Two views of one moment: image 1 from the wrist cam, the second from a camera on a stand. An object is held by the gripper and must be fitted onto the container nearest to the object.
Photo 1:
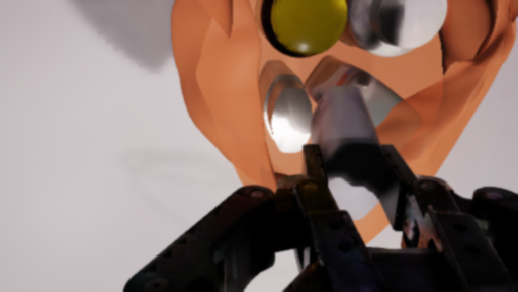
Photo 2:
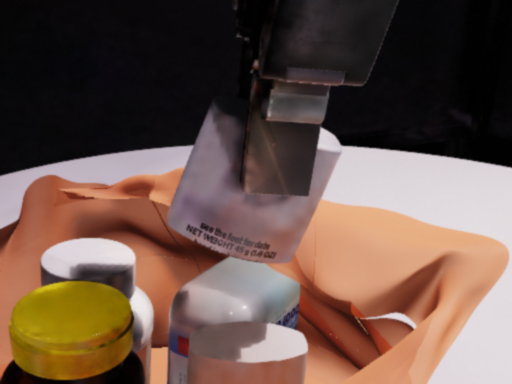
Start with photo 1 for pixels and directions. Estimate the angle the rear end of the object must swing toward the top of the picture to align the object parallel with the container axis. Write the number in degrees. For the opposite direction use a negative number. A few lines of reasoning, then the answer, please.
Leading end at (338, 125)
30 mm back along its center line: (347, 162)
If it were straight, that would be at (356, 146)
The difference has a component of 17.7 px toward the bottom of the picture
At about 2.08 px/mm, that's 17.7 / 2.08 = 8.5 mm
Its rear end leans asin(8.5 / 30) = 16° that way, so its leading end points toward the top of the picture
=> +16
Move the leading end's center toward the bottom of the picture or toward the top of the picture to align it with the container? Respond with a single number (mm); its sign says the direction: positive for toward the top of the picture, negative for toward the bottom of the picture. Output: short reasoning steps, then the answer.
Leading end at (338, 125), container at (292, 121)
Gap along the axis ≈ 30.6 mm
Pushed straight on, it lands at (325, 110)
Its miss has a component of 10.9 px toward the top of the picture
Scale that way ≈ 1.62 px/mm
Offset = 10.9 / 1.62 = 6.7 mm
=> -6.7
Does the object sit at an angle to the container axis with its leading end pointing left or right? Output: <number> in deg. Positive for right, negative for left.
+6
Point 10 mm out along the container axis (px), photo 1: (295, 126)
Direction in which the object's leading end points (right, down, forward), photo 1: [0.04, -0.61, 0.80]
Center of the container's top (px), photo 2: (248, 340)
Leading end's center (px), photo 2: (230, 234)
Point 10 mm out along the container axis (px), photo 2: (250, 315)
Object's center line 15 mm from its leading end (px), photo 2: (245, 198)
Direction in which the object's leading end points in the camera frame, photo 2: [-0.37, 0.84, 0.39]
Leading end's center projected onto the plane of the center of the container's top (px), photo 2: (225, 310)
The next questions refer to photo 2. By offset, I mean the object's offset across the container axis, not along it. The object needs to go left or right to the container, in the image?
Right
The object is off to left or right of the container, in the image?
Left
